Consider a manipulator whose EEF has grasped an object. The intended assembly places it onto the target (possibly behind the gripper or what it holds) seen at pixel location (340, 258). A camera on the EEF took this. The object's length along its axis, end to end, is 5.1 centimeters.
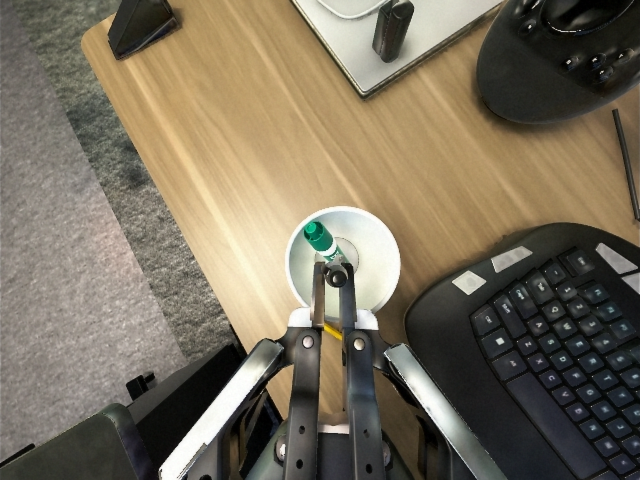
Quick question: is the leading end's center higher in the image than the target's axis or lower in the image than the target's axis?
lower
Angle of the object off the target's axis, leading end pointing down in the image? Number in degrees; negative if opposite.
0.7
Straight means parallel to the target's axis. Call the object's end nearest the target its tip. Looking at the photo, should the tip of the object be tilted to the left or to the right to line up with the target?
To the right.
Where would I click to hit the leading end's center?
(332, 270)
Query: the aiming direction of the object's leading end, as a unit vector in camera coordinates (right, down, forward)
[0.02, 0.08, 1.00]
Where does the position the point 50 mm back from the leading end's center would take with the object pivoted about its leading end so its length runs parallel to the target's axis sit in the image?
(333, 280)
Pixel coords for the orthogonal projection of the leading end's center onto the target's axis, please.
(342, 258)
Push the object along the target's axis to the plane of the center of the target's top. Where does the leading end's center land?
(332, 267)
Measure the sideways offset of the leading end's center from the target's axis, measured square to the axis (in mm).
10.3 mm
